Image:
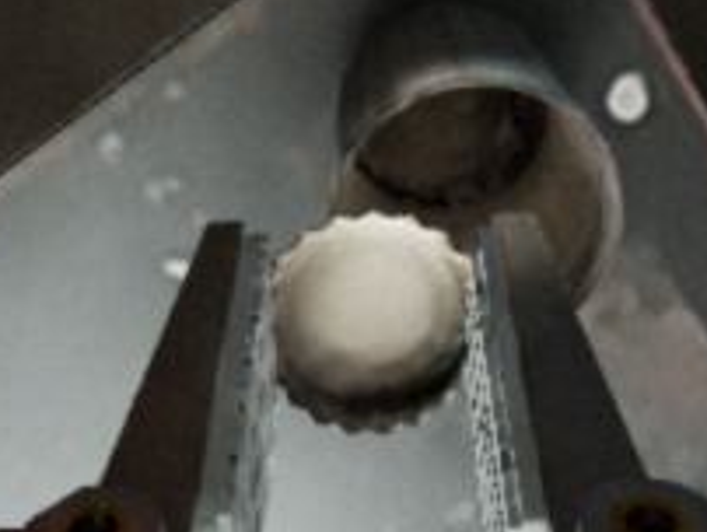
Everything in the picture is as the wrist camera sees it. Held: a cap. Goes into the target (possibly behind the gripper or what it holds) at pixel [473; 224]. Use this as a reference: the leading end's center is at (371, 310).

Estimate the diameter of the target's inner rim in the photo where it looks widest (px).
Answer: 290 px
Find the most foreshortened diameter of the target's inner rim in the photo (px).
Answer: 266 px
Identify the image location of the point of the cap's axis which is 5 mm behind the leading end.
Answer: (371, 324)
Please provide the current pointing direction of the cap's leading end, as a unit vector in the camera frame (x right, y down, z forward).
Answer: [0.06, -0.40, 0.92]
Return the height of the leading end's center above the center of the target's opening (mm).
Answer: 8 mm
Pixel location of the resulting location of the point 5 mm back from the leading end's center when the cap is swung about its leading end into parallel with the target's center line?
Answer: (372, 327)
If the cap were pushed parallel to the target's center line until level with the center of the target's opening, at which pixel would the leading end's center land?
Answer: (369, 285)
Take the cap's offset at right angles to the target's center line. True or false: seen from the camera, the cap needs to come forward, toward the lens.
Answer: True
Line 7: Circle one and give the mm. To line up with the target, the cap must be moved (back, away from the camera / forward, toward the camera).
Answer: Forward, toward the camera, 6 mm
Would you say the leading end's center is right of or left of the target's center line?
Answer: left
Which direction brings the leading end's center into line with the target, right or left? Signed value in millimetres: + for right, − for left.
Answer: 14
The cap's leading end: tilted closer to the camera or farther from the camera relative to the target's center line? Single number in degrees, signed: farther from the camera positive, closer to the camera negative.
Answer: 4
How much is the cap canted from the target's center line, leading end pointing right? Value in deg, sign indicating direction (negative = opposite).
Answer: 1
